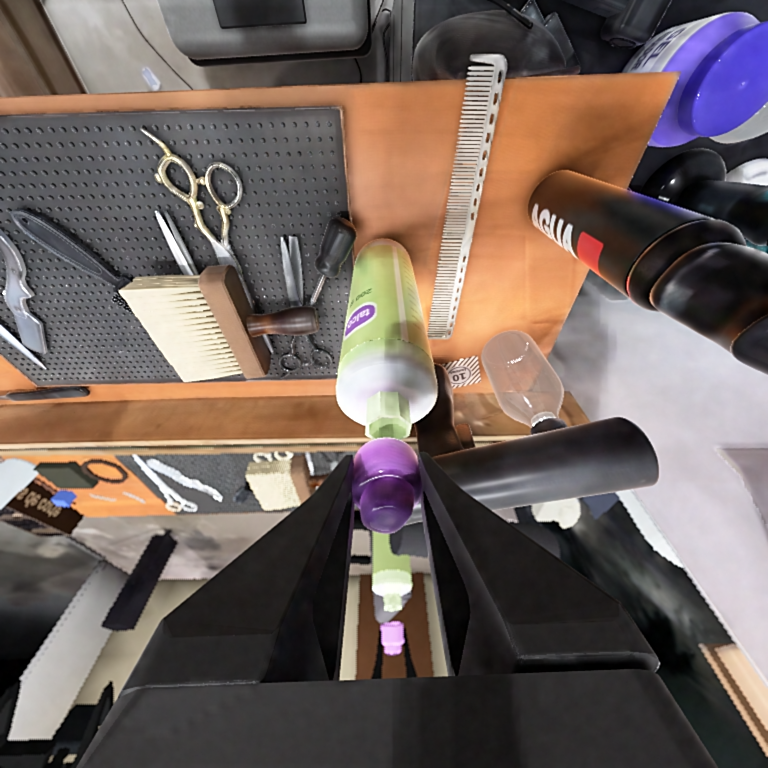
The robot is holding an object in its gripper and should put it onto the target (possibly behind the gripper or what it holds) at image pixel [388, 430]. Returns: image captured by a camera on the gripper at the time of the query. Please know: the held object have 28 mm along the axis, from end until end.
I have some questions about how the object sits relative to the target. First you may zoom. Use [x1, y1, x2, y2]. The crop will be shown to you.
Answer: [290, 360, 470, 540]
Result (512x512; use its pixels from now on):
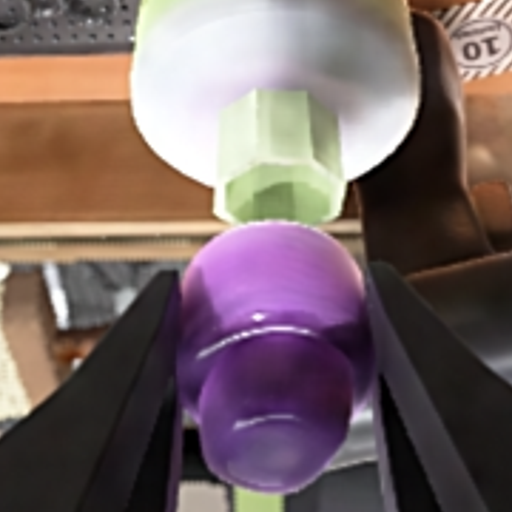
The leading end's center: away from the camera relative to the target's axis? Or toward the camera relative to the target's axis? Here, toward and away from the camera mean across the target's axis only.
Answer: Away
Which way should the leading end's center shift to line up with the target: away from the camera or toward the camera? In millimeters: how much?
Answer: Toward, 2 mm
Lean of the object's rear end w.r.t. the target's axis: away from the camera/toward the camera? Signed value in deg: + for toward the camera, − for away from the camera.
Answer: 17.0
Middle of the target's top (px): [279, 199]
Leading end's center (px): [271, 291]
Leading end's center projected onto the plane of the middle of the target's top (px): [270, 205]
